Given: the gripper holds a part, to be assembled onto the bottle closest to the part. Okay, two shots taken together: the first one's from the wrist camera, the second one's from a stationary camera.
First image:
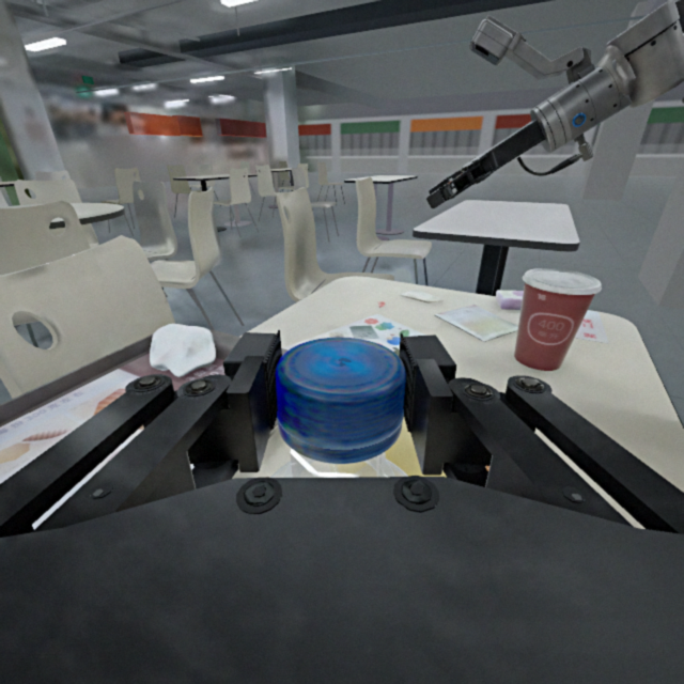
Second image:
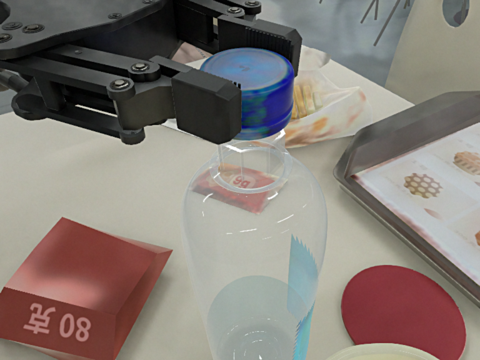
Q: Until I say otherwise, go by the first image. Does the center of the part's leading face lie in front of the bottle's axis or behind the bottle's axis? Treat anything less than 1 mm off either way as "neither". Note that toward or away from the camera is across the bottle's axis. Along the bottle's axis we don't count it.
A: neither
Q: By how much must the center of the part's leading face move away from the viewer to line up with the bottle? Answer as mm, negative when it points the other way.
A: +0.5
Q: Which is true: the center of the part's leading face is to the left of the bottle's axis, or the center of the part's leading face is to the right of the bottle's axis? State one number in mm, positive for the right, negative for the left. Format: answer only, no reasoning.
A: +0.3
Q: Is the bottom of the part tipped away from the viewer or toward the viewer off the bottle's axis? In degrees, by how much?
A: toward, 3°
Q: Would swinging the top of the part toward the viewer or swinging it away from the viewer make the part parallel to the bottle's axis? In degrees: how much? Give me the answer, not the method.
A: toward, 3°
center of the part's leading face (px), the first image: (339, 420)
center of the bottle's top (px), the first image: (338, 440)
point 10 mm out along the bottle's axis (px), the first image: (338, 411)
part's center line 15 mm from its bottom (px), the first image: (340, 369)
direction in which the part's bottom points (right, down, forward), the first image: [-0.02, 0.91, 0.42]
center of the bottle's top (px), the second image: (249, 130)
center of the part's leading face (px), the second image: (246, 112)
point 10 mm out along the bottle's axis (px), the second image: (247, 106)
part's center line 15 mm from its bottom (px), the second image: (246, 73)
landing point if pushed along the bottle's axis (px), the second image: (247, 130)
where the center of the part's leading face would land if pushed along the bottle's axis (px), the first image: (340, 442)
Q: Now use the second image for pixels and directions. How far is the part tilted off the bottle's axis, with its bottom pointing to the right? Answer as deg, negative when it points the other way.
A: -2
